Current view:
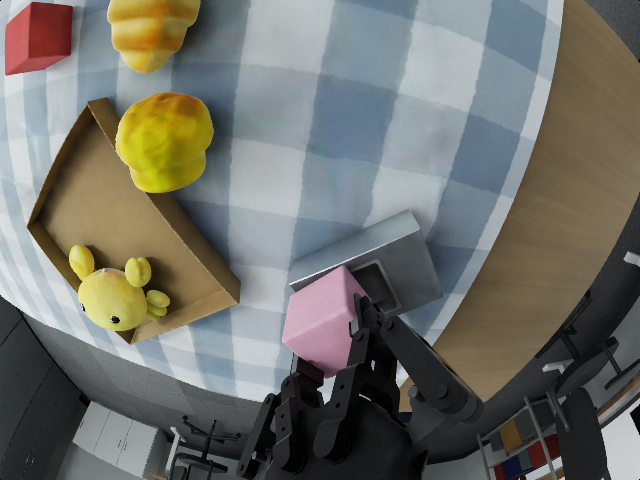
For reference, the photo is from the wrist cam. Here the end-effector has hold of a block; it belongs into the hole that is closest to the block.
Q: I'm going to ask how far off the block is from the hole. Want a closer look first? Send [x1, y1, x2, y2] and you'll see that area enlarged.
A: [190, 160, 420, 390]
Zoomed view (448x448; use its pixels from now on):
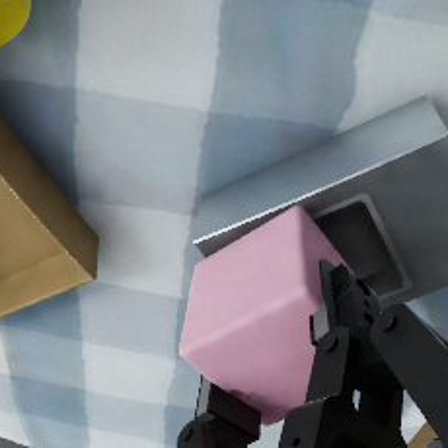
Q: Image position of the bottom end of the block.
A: (281, 276)
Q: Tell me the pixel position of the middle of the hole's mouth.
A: (327, 269)
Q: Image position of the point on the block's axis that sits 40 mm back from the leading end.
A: (283, 349)
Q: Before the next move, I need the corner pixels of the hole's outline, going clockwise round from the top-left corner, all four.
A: (239, 249), (362, 198), (406, 285), (297, 325)
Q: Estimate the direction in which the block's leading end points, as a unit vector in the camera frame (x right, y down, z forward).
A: [0.03, -0.42, 0.90]
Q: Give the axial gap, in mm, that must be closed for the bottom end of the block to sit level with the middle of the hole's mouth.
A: 3.7 mm
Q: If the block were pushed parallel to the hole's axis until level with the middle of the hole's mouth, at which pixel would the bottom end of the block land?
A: (281, 269)
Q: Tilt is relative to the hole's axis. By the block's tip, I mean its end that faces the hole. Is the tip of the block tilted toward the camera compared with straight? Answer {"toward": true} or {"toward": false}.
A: {"toward": false}
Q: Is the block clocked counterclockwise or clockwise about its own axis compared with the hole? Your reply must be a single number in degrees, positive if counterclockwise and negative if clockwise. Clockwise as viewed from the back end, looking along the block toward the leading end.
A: 8
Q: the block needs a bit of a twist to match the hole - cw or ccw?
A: cw
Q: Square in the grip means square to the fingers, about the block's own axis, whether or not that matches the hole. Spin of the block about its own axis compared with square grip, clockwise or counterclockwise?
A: clockwise
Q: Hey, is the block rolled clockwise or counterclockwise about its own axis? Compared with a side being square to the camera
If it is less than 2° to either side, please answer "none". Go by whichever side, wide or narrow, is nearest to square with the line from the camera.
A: counterclockwise
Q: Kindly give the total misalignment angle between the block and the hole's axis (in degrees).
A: 6°
